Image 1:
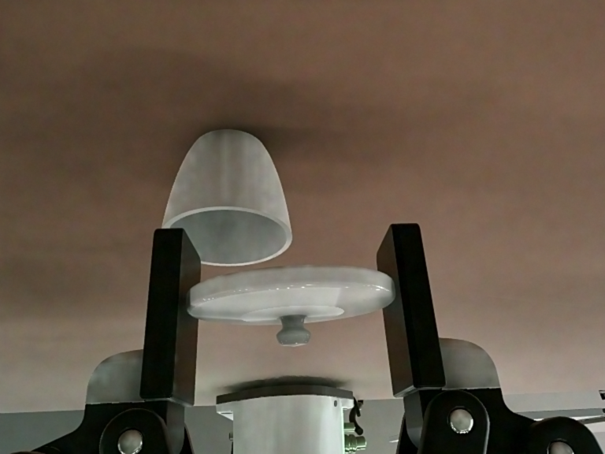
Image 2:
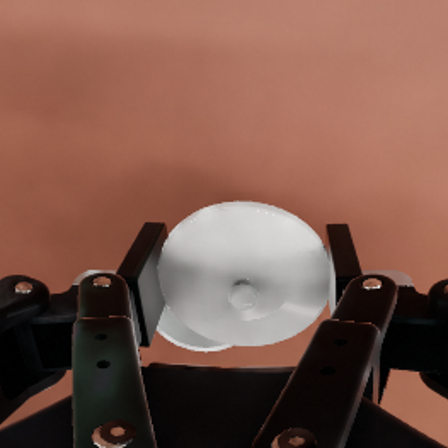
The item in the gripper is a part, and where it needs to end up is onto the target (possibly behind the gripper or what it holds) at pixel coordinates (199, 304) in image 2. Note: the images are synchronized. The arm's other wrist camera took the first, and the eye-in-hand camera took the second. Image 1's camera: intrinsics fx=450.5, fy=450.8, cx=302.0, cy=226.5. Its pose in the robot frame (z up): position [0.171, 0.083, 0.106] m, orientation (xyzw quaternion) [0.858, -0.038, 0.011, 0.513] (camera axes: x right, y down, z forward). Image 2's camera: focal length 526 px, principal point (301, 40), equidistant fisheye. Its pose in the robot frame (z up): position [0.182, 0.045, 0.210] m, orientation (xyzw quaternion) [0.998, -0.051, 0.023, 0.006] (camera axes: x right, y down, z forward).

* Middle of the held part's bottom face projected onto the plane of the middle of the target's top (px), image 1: (286, 194)
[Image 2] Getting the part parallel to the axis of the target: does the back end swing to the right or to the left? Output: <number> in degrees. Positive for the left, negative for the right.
2.8
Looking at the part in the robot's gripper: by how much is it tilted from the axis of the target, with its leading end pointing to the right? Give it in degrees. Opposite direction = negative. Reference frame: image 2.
-2.8
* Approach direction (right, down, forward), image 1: [-0.06, -0.88, 0.47]
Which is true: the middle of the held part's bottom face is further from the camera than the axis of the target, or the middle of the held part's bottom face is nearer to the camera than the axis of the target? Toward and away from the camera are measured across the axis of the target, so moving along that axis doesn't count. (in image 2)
Nearer
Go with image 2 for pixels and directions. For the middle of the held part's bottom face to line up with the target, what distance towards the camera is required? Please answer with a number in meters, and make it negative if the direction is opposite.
-0.0309
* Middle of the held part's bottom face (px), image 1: (291, 291)
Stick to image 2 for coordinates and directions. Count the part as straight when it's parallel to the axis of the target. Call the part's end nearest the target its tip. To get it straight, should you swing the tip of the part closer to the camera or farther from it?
farther
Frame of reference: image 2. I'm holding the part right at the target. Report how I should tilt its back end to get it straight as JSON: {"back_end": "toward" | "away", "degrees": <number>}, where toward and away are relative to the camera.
{"back_end": "toward", "degrees": 7.7}
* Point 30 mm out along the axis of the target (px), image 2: (187, 348)
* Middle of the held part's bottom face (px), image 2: (244, 275)
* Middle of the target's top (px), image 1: (227, 239)
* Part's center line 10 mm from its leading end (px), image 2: (243, 294)
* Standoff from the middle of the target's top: 0.0289 m
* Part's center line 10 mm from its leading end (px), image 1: (293, 331)
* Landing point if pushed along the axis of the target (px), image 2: (249, 239)
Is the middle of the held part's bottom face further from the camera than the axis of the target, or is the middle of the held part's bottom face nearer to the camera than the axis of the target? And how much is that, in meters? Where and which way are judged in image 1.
0.0280 m nearer
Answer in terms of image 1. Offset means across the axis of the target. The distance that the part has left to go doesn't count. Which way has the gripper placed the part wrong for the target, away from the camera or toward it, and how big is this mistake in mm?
Toward the camera, 28.0 mm.
